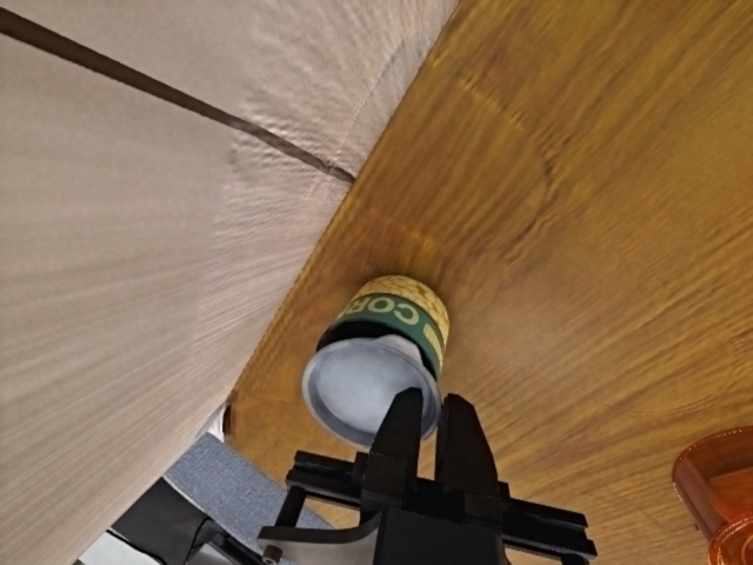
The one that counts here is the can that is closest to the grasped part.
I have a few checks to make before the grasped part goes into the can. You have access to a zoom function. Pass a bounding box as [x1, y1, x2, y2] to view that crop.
[240, 290, 450, 500]
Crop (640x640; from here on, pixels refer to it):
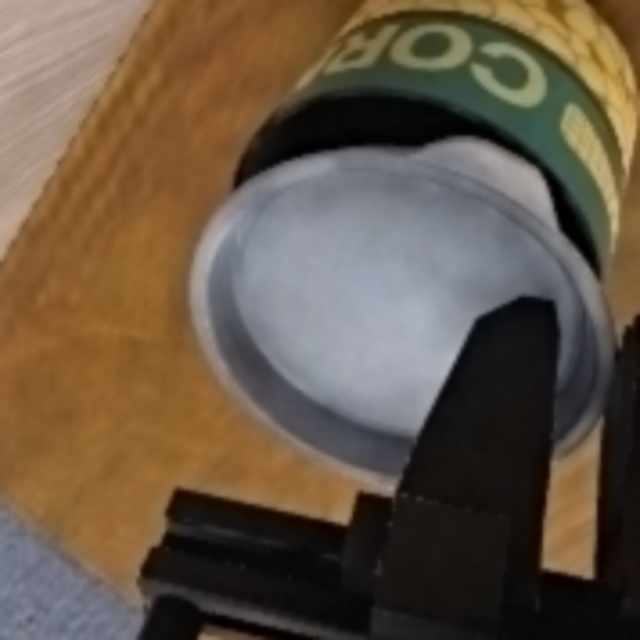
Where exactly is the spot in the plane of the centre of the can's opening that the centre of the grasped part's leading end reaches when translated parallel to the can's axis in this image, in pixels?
(417, 273)
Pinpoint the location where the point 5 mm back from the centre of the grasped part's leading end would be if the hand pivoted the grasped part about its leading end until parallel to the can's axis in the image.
(395, 322)
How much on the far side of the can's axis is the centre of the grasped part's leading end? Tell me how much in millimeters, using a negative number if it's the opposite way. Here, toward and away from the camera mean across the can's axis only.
+2.3
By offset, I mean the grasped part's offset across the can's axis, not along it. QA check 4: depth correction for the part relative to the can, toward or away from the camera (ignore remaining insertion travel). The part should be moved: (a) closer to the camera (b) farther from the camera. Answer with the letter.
a
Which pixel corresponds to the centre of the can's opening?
(406, 256)
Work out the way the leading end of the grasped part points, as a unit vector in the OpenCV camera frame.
[0.20, -0.39, 0.90]
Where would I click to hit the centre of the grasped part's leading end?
(405, 299)
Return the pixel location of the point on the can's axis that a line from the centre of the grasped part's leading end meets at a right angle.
(394, 282)
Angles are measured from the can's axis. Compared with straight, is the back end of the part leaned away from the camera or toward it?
Toward the camera
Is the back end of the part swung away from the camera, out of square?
No
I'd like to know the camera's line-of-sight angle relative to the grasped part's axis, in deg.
44°
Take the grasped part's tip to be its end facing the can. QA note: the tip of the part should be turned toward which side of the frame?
Right
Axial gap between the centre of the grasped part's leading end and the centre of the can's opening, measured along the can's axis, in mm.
6.3 mm
